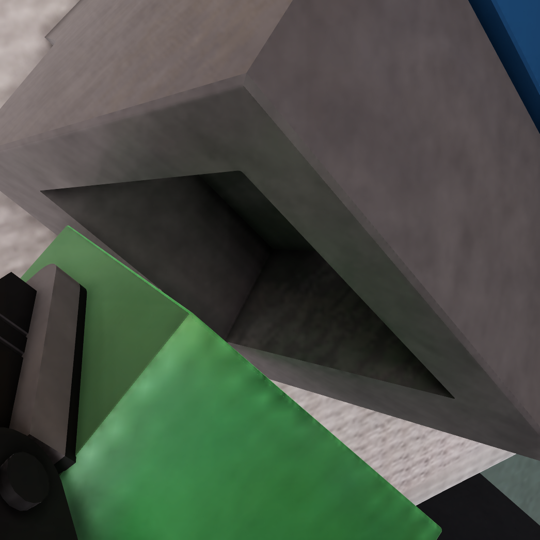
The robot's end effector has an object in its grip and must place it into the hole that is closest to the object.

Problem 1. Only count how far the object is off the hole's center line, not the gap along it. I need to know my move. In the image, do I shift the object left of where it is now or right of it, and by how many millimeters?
Left of it, 6.4 mm
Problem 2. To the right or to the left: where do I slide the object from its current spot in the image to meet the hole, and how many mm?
To the left, 6.4 mm
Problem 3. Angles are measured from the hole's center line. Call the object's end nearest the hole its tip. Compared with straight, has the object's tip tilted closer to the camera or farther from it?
Closer to the camera.
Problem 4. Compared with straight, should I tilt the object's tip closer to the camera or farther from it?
Farther from the camera.
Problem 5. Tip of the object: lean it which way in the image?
Left
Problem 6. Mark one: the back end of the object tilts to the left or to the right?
left
